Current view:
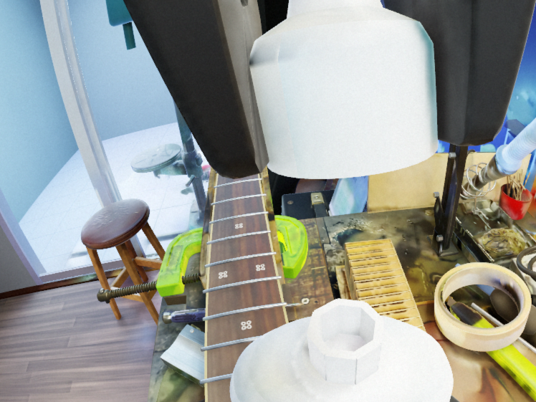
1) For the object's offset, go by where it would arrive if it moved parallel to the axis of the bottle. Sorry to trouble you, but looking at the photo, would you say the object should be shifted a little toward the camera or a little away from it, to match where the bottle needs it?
away

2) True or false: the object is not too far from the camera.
True

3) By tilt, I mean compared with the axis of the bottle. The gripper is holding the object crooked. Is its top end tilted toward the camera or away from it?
away

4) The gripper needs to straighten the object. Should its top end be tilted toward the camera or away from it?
toward

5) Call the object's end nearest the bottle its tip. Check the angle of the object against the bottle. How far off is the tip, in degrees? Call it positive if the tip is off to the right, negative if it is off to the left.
+7°
